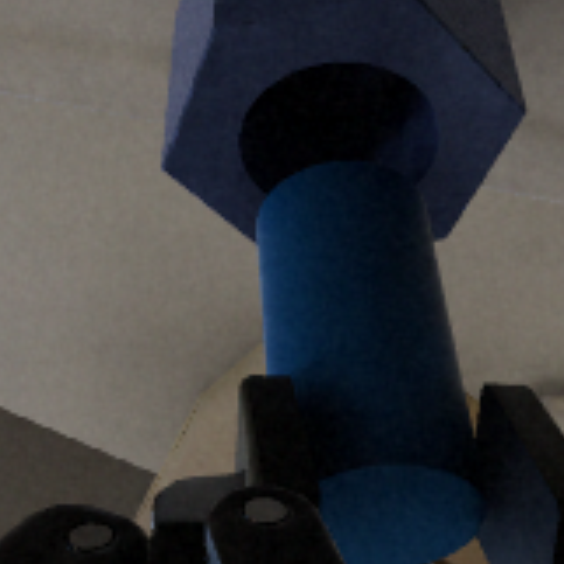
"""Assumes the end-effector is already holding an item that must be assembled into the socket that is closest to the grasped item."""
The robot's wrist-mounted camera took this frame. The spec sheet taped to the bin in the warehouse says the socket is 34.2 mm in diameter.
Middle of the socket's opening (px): (338, 143)
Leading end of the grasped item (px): (340, 221)
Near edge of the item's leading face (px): (336, 159)
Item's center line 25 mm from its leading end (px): (356, 333)
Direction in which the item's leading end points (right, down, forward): [-0.02, -0.73, 0.68]
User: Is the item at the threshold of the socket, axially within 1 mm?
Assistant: No
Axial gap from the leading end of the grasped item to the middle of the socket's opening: 9 mm
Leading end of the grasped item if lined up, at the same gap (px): (341, 176)
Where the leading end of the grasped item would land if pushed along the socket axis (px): (338, 187)
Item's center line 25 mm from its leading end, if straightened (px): (347, 330)
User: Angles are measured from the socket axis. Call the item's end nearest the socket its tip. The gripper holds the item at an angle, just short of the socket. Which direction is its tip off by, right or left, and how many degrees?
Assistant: Left, 3 degrees
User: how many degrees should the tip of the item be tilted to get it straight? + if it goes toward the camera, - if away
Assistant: -2°
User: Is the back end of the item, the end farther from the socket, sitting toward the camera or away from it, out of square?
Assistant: Away from it
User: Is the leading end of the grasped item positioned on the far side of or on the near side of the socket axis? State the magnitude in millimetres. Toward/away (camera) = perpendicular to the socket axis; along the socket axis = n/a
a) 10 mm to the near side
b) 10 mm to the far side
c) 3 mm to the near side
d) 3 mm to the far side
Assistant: b
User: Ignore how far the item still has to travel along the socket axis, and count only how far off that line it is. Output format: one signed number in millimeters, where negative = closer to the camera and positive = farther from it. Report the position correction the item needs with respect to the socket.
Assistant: -10
